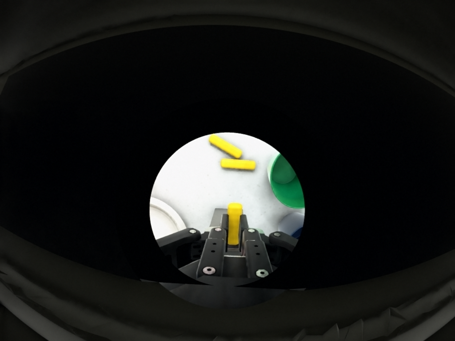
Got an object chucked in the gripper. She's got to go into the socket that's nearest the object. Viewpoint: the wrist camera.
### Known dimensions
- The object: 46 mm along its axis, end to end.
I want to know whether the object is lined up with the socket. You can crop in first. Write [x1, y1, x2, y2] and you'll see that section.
[170, 190, 270, 290]
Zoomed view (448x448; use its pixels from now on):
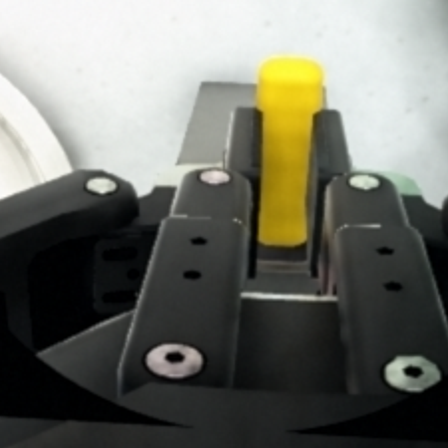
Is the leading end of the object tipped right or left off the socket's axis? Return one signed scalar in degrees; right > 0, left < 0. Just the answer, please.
-1
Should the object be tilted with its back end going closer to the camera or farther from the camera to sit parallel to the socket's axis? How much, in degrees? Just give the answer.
Farther, 8 degrees
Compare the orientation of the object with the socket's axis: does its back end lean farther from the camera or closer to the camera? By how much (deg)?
Closer, 8 degrees
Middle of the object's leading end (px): (279, 239)
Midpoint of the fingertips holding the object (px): (285, 149)
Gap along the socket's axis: 4 mm
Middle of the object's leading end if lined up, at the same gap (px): (282, 235)
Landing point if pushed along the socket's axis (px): (278, 252)
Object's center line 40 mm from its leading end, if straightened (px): (287, 74)
